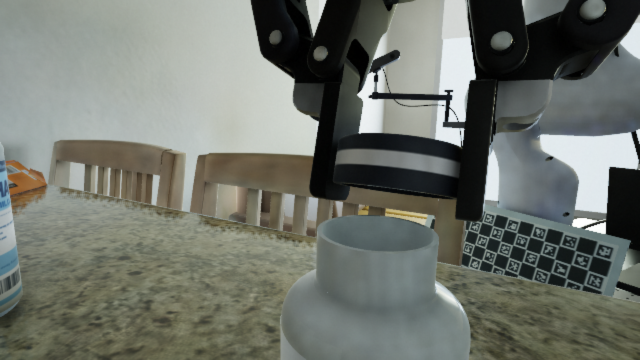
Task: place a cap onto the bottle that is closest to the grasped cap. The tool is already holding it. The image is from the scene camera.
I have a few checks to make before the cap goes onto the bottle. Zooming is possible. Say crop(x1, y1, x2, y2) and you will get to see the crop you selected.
crop(200, 60, 450, 310)
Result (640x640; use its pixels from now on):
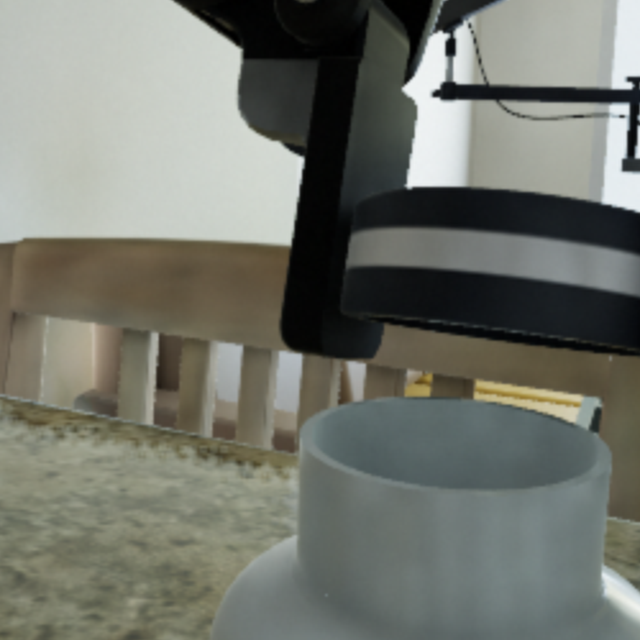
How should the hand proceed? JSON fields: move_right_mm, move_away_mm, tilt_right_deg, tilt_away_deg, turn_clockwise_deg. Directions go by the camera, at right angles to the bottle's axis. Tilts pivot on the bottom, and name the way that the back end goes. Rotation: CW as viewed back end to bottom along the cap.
{"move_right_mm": -4.6, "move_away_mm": -19.2, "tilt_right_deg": -4, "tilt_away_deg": -13, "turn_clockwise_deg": 0}
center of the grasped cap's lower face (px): [499, 336]
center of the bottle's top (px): [451, 437]
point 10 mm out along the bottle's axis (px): [456, 343]
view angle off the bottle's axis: 72°
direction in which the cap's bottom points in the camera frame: [-0.14, 0.99, -0.04]
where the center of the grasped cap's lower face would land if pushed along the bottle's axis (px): [495, 393]
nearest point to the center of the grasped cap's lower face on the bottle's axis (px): [455, 369]
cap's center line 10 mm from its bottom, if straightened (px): [504, 255]
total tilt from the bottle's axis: 14°
